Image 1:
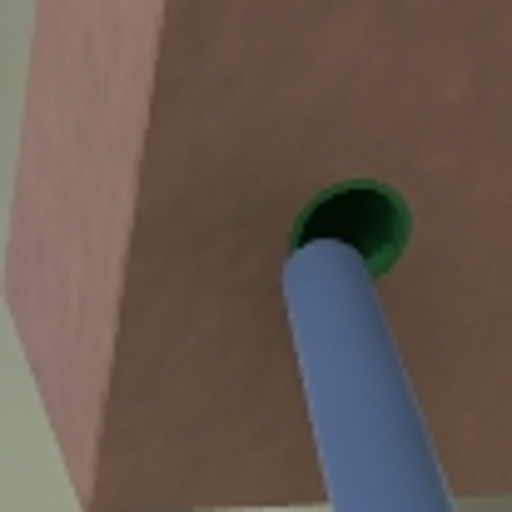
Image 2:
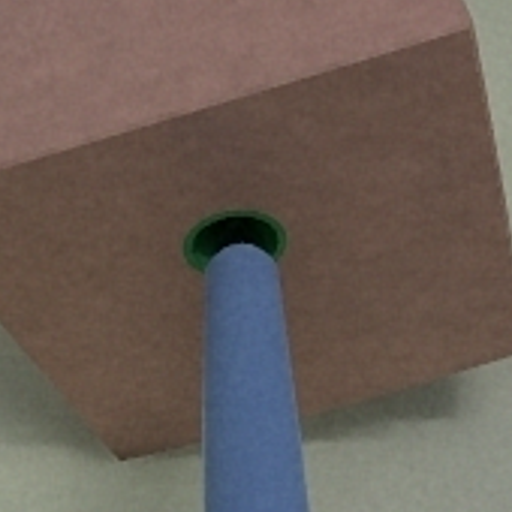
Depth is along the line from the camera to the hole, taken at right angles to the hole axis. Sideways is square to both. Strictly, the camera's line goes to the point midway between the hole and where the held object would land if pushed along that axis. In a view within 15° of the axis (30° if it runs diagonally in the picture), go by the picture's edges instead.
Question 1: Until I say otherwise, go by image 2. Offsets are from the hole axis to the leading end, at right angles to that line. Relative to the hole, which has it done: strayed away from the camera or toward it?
toward

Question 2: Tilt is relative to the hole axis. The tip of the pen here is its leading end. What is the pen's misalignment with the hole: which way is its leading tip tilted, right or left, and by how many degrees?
Right, 4 degrees

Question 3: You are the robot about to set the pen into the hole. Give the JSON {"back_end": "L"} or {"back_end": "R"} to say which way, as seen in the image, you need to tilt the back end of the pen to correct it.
{"back_end": "R"}

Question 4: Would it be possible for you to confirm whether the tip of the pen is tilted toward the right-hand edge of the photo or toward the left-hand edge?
It is tilted toward the right-hand edge.

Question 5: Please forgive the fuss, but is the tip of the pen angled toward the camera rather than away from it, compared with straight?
No
